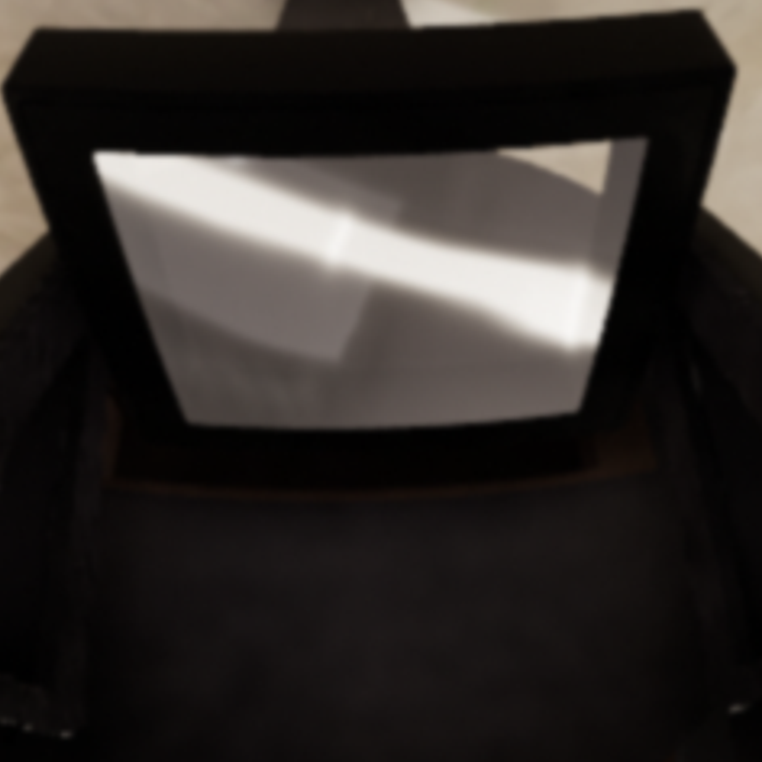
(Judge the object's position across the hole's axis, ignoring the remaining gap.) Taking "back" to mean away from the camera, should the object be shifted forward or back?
forward
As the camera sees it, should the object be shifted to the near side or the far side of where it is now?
the near side
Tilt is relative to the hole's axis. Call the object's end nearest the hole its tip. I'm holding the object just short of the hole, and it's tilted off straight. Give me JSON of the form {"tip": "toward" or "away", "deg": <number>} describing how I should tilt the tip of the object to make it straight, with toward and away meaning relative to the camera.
{"tip": "away", "deg": 5.4}
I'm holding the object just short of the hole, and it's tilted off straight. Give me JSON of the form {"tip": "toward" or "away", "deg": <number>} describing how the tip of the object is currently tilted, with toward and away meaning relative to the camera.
{"tip": "toward", "deg": 5.4}
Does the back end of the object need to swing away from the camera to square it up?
No
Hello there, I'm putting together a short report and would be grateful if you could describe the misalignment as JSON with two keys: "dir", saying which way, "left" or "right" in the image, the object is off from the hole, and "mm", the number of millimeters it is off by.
{"dir": "right", "mm": 6.7}
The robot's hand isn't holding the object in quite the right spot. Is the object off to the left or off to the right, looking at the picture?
It's off to the right.
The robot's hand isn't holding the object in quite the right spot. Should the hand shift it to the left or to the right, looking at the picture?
It should shift it to the left.
